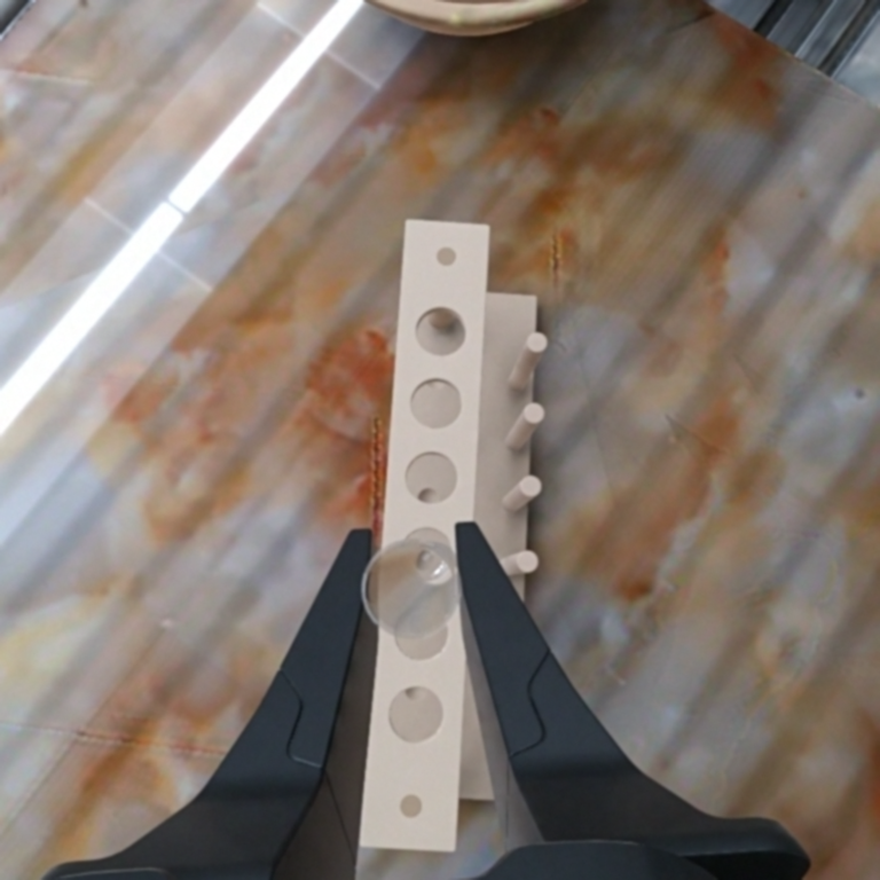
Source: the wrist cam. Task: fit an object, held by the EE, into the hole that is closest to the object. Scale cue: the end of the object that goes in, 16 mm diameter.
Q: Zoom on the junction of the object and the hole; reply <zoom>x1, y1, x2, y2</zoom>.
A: <zoom>370, 520, 510, 660</zoom>
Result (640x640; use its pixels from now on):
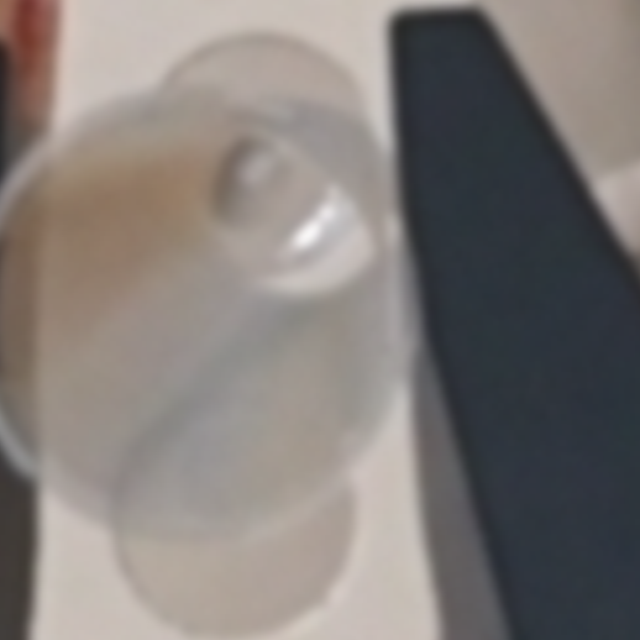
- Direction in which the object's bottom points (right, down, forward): [0.02, 0.12, 0.99]

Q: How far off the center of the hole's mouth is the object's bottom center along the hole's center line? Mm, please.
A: Unclear when looking along the axis: about 0 to 14 mm. A side view would settle it.
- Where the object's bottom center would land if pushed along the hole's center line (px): (301, 202)

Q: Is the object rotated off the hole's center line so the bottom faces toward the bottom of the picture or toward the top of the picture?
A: Up

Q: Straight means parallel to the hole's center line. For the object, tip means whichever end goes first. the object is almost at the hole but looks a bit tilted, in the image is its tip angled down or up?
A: its tip is angled up.

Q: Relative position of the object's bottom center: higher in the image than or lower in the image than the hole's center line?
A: Lower

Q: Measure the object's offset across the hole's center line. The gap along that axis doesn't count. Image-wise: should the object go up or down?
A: Up
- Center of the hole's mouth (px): (260, 156)
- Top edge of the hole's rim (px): (261, 35)
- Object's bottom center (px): (302, 201)

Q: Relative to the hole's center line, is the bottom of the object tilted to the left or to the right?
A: Right
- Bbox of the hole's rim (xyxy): [140, 36, 381, 278]
